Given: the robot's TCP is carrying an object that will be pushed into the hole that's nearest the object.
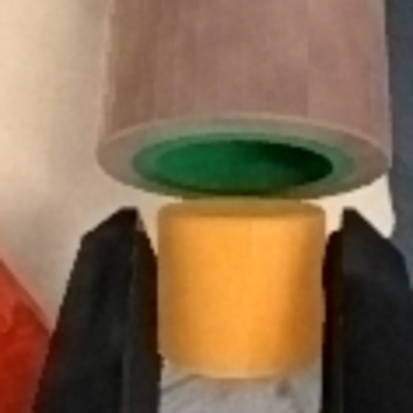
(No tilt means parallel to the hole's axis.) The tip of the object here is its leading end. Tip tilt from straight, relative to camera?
20.9° toward the camera.
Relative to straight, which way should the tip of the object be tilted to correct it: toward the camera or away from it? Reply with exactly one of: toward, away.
away
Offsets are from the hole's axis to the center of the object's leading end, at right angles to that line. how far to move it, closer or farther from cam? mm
closer, 4.8 mm
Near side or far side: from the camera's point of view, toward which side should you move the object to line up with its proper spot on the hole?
Near side
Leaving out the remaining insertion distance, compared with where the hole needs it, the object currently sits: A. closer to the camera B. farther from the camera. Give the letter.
B
